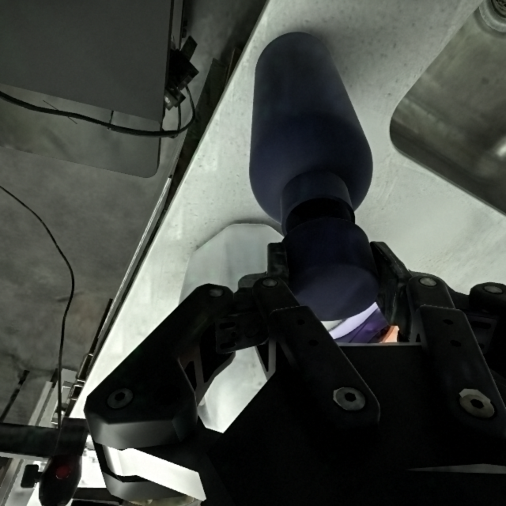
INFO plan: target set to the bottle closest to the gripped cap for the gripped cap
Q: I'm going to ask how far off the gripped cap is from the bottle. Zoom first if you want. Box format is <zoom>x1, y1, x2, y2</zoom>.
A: <zoom>260, 190, 430, 360</zoom>
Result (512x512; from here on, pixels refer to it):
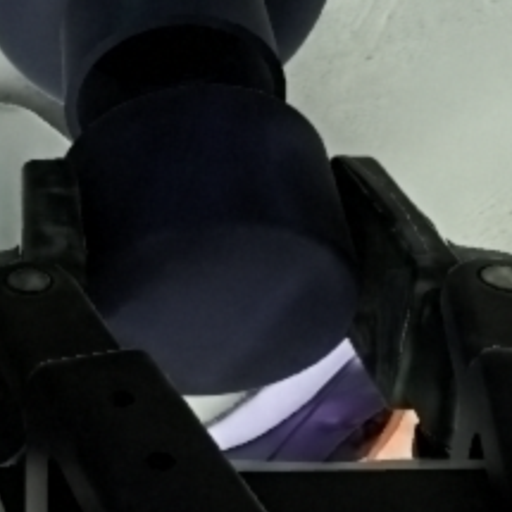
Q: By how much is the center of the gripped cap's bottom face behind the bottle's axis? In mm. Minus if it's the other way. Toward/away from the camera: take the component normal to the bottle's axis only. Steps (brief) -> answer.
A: Leading end at (189, 180), bottle at (174, 104)
Gap along the axis ≈ 14.2 mm
Pushed straight on, it lands at (180, 122)
Its miss has a component of 18.0 px away from the viewer
Scale that way ≈ 4.52 px/mm
Offset = 18.0 / 4.52 = 4.0 mm
Final answer: 4.0
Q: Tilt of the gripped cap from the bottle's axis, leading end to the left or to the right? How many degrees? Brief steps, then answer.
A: Leading end at (189, 180)
20 mm back along its center line: (205, 279)
If it were straight, that would be at (205, 274)
The difference has a component of 0.1 px to the left
At about 6.95 px/mm, that's 0.1 / 6.95 = 0.0 mm
Its tail end leans asin(0.0 / 20) = 0° that way
Final answer: 0°
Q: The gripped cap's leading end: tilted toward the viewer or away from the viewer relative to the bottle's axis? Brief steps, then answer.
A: If it were straight, the gripped cap would be seen about 44° from end-on
It's seen about 48° from end-on
Its tail end leans 48 - 44 = 4° away from the viewer, so its leading end points toward the viewer
Final answer: Toward
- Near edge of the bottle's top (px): (159, 15)
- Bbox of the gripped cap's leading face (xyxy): [56, 81, 326, 263]
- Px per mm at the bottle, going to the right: 6.1
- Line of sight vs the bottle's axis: 40°
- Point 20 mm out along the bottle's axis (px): (187, 188)
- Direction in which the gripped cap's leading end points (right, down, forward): [0.01, -0.74, 0.68]
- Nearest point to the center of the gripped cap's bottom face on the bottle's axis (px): (183, 162)
